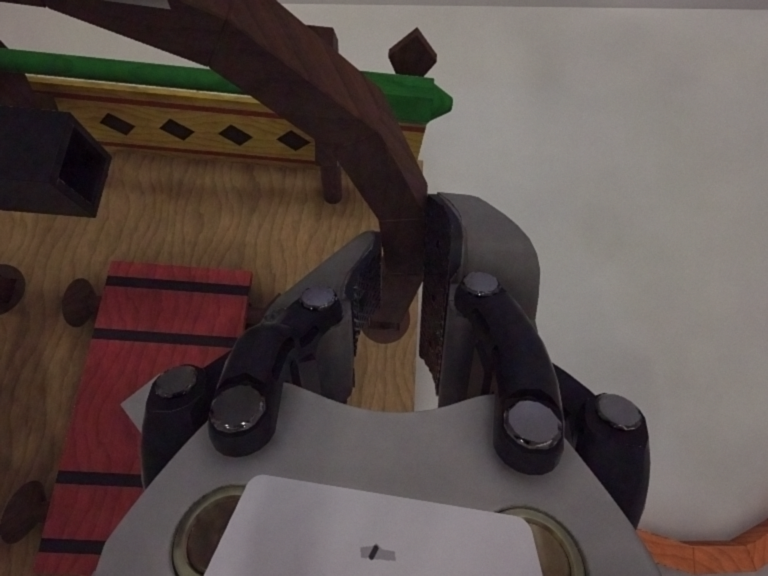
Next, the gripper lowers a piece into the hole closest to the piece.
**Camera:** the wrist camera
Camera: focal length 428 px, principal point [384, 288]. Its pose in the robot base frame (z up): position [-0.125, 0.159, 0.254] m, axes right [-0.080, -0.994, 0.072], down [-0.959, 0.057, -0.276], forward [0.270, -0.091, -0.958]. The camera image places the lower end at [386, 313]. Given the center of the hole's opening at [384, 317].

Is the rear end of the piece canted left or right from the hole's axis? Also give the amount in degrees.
1° right

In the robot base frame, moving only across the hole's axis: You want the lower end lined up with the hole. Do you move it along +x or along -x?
+x

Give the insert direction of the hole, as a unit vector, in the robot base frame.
[0.00, 0.00, -1.00]

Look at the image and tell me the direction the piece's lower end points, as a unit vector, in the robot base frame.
[-0.07, 0.03, -1.00]

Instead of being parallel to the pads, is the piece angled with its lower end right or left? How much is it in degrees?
8° left

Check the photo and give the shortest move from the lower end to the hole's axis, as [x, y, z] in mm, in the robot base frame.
[1.4, -0.5, 0.0]

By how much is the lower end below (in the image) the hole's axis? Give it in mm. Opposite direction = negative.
1.5

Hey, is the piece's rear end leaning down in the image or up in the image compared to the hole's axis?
Up

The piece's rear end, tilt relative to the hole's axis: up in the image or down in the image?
Up

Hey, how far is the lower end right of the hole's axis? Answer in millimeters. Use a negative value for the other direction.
-0.3
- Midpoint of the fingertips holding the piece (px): [404, 243]
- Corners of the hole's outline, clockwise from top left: [370, 305], [399, 308], [398, 330], [368, 327]
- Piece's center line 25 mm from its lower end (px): [392, 297]
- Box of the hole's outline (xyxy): [368, 305, 399, 330]
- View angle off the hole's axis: 13°
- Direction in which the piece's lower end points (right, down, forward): [-0.10, 0.35, 0.93]

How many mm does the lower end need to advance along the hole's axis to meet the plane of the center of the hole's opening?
Hard to tell when looking along the axis: about 5 to 29 mm. A side view would help.
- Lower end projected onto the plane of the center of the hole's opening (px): [383, 320]
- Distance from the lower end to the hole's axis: 1.5 mm
